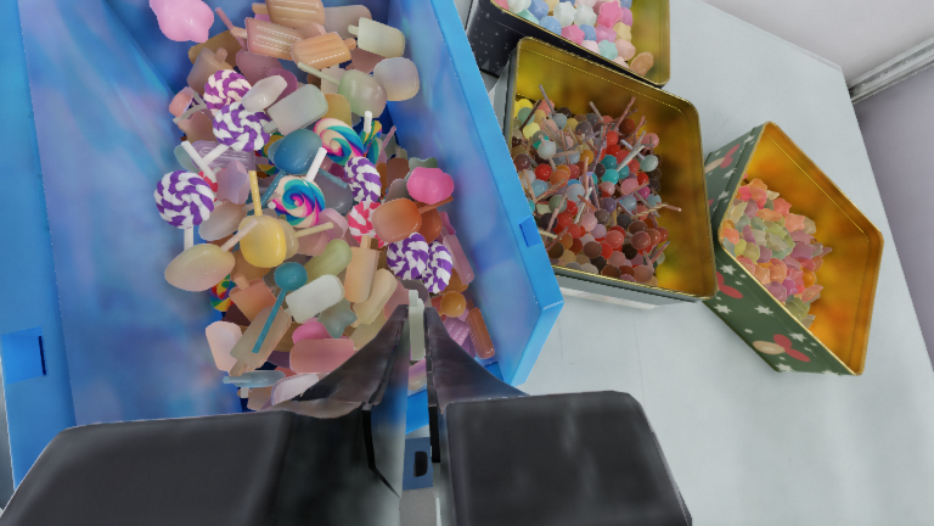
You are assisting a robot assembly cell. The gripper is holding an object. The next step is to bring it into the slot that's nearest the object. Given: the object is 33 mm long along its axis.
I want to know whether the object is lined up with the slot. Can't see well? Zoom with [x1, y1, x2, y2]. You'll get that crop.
[260, 216, 570, 526]
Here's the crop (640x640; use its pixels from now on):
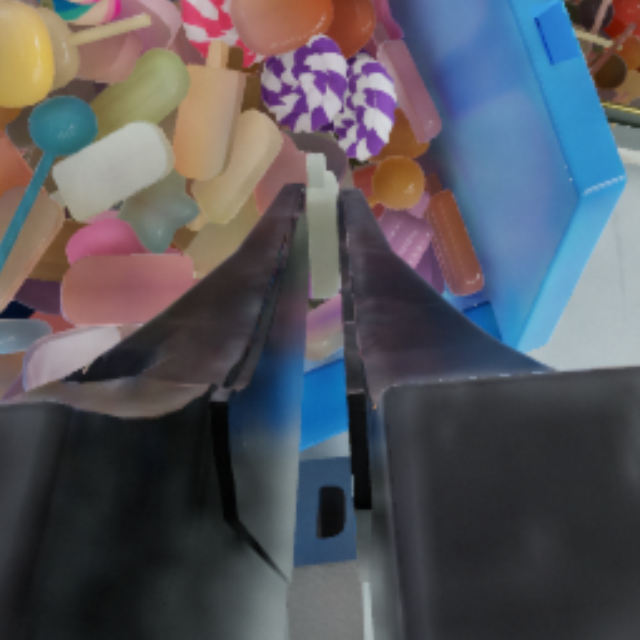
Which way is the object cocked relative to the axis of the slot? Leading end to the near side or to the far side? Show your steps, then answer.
If it were straight, the object would be seen about 61° from end-on
It's seen about 52° from end-on
Its back end leans 61 - 52 = 9° to the near side, so its leading end points to the far side
=> Far side
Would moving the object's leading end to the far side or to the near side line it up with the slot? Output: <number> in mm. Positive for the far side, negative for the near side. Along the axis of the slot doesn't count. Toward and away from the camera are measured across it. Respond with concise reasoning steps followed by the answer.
Leading end at (326,287), slot at (331,510)
Gap along the axis ≈ 58.0 mm
Pushed straight in, it lands at (338,505)
Its miss has a component of 3.5 px to the far side
Scale that way ≈ 3.39 px/mm
Offset = 3.5 / 3.39 = 1.0 mm
=> -1.0
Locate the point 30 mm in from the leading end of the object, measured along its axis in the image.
(321,166)
